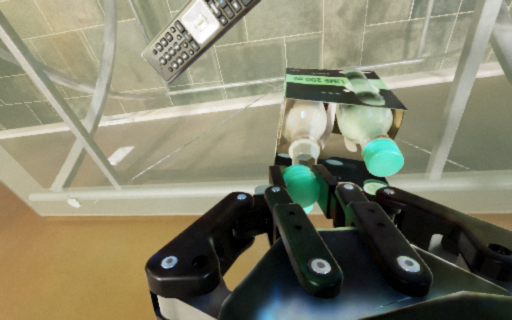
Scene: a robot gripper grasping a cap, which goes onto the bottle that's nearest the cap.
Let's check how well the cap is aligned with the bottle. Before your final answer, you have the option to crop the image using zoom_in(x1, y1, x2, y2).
zoom_in(230, 110, 340, 220)
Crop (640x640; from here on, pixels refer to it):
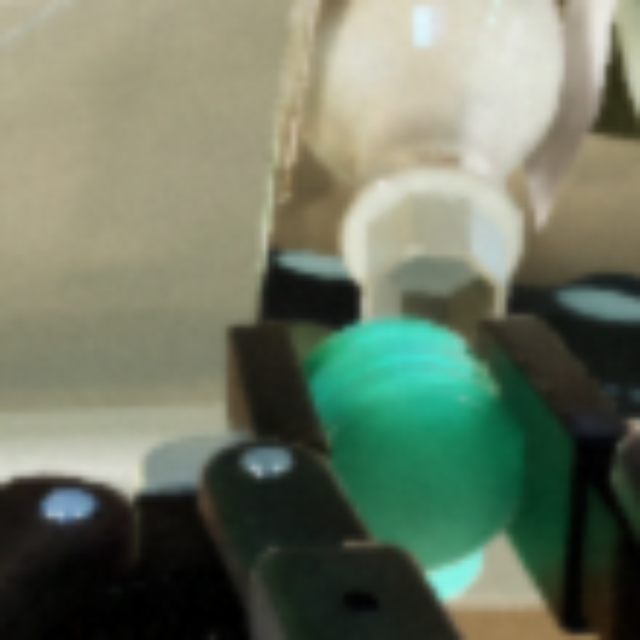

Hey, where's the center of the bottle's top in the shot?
x=432, y=304

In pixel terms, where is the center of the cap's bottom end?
x=386, y=411

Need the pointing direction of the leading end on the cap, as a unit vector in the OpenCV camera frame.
[-0.02, -0.39, 0.92]

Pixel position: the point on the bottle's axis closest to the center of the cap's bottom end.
x=438, y=445

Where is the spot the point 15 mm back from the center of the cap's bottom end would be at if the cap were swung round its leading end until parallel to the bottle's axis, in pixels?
x=385, y=502

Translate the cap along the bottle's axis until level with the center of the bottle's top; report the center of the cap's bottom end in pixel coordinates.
x=387, y=273

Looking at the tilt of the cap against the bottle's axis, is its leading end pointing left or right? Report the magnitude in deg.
left, 11 deg

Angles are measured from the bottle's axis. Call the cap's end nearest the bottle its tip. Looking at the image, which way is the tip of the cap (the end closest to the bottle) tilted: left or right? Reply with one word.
left

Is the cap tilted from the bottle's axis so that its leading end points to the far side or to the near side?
far side

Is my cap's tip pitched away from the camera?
Yes.

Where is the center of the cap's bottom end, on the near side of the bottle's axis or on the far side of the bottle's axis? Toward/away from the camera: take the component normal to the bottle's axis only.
near side

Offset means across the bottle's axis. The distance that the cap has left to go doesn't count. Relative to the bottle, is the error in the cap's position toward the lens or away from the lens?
Toward the lens
